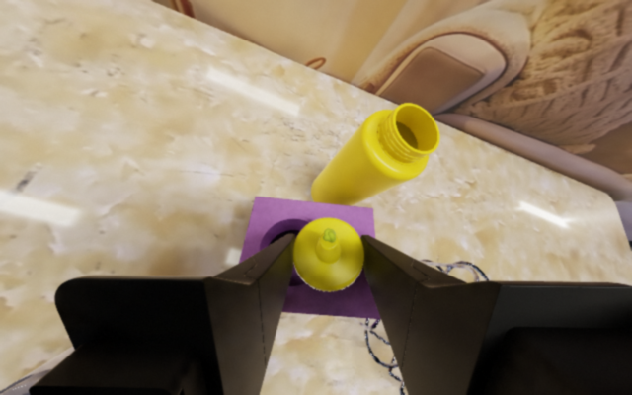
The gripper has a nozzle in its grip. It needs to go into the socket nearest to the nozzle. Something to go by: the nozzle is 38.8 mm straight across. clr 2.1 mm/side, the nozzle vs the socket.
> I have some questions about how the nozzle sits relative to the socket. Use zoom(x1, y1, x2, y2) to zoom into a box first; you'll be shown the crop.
zoom(230, 185, 440, 395)
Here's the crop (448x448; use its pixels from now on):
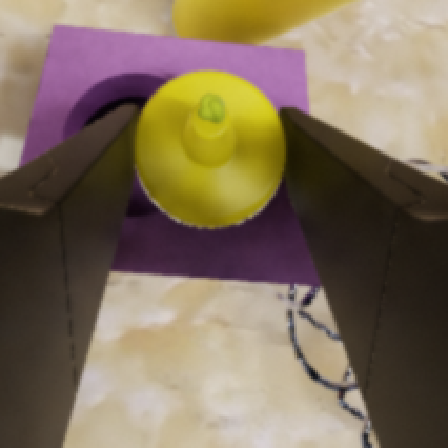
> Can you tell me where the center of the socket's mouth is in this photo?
[133, 138]
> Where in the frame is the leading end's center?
[208, 151]
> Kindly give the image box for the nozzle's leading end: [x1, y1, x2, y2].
[140, 85, 279, 228]
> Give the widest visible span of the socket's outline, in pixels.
146
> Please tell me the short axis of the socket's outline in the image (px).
140
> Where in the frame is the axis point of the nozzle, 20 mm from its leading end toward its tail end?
[209, 136]
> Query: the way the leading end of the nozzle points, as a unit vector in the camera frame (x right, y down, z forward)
[0.05, 0.45, 0.89]
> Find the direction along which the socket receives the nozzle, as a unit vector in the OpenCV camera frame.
[-0.10, 0.46, 0.88]
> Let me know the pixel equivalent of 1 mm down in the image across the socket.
3.3
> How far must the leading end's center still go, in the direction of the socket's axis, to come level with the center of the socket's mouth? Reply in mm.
Hard to tell from nearly end-on: roughly 4 to 17 mm. A look from the side would settle it.
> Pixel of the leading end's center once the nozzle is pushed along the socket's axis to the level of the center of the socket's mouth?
[203, 158]
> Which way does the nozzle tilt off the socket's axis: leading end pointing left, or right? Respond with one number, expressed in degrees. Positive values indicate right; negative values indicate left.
8.5
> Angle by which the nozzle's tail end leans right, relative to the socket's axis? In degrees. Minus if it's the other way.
-8.5
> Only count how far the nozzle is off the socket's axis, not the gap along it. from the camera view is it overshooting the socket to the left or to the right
to the right
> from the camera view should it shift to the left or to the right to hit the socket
to the left
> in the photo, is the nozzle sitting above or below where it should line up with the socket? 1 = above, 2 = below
2
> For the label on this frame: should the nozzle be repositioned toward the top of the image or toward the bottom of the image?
Top
